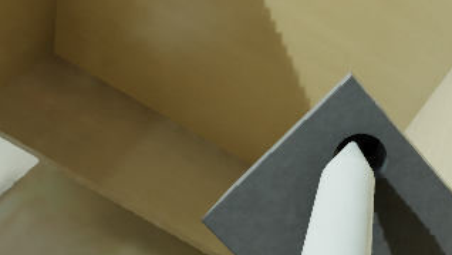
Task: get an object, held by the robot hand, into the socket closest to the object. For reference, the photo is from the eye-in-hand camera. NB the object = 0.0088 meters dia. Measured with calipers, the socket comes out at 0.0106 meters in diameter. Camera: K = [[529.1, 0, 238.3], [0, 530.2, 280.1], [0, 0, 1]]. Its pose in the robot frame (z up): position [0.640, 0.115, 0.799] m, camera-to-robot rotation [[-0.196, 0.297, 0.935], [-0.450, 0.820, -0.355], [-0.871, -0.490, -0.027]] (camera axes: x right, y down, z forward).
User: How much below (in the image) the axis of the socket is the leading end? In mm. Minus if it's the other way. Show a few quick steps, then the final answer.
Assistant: Leading end at [352, 145], socket at [359, 161]
Gap along the axis ≈ 1.3 mm
Pushed straight in, it lands at [352, 144]
Its miss has a component of 16.6 px toward the top of the picture
Scale that way ≈ 5.2 px/mm
Offset = 16.6 / 5.2 = 3.2 mm
Answer: -3.2

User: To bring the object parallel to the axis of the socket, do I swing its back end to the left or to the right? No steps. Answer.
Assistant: right

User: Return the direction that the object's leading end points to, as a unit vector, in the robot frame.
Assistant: [0.54, -0.84, 0.06]

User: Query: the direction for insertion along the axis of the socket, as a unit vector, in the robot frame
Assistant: [0.69, -0.72, 0.00]

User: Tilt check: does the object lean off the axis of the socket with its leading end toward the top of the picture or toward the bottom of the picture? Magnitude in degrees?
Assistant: 12 degrees up

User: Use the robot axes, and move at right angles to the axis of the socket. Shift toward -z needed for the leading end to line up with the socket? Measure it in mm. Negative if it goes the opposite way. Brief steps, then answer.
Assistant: Move to the right ≈ 1.7 mm, along [-0.33, -0.32, -0.89]
Move toward the bottom of the picture ≈ 3.2 mm, along [0.64, 0.62, -0.46]
z: 1.7 × -0.89 + 3.2 × -0.46 = -3.0 mm
Answer: 3.0

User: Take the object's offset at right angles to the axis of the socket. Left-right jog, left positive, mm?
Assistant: -1.7 mm

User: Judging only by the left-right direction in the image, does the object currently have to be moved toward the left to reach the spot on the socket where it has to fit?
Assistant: No

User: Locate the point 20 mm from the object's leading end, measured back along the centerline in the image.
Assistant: [346, 189]

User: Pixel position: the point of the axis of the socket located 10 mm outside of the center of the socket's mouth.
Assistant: [360, 171]

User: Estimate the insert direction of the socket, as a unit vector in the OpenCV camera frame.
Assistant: [0.19, -0.38, 0.90]

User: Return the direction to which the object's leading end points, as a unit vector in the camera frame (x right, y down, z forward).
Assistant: [0.22, -0.56, 0.80]

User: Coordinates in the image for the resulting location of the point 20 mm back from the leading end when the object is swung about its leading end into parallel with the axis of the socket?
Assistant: [353, 164]
